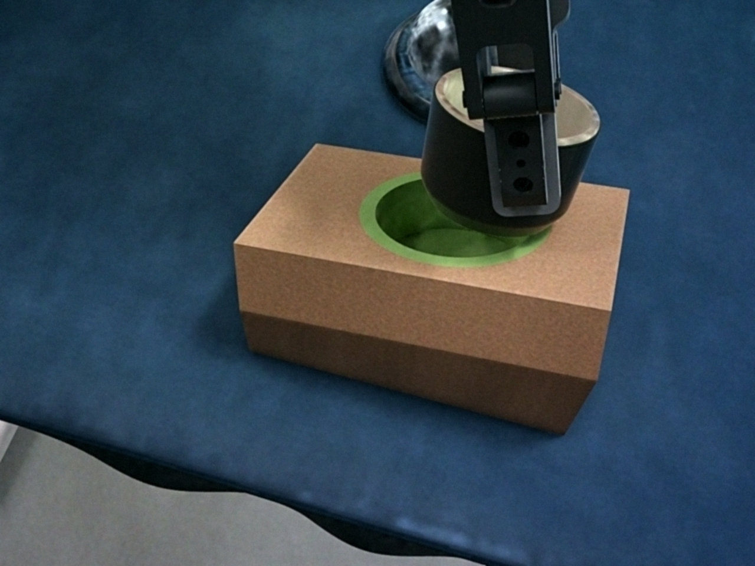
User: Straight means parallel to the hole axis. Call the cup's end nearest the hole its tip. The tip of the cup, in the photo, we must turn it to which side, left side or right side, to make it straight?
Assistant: right
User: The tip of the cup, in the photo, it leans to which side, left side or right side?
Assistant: left
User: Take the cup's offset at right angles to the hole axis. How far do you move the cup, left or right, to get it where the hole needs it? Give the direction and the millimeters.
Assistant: 12.9 mm left
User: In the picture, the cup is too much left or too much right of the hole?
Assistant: Too much right
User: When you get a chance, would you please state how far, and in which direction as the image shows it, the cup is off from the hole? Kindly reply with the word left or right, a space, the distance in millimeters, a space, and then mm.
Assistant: right 12.9 mm
